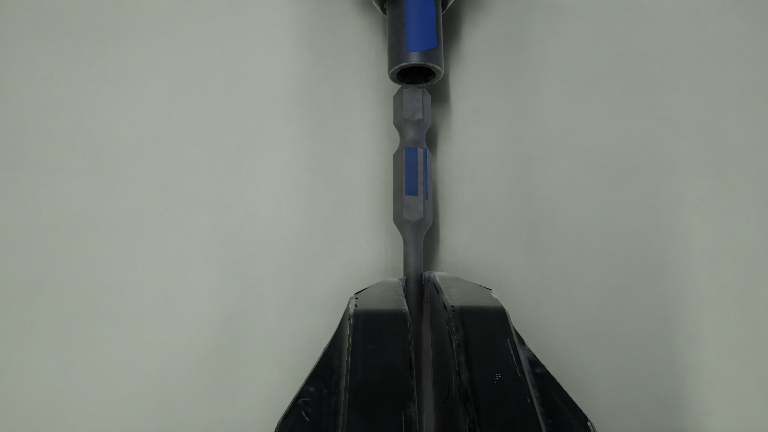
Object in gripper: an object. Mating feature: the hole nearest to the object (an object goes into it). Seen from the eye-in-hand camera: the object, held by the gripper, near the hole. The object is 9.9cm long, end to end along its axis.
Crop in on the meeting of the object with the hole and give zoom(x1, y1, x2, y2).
zoom(310, 20, 580, 290)
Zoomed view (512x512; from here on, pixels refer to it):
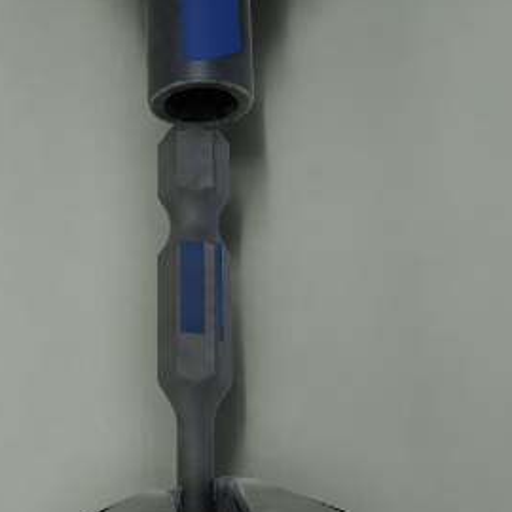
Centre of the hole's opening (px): (201,105)
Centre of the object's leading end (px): (193,135)
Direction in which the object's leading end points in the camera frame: [0.00, -0.97, 0.25]
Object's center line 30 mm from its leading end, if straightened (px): (201,432)
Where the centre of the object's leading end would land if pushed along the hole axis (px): (192,119)
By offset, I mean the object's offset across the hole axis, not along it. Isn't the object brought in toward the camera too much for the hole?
No
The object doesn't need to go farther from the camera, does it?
No, it doesn't.
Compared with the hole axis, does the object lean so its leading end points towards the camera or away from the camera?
Away
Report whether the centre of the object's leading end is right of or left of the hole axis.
Left
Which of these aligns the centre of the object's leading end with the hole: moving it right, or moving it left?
Right
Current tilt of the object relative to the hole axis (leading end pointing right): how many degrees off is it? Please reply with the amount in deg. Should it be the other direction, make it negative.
+1
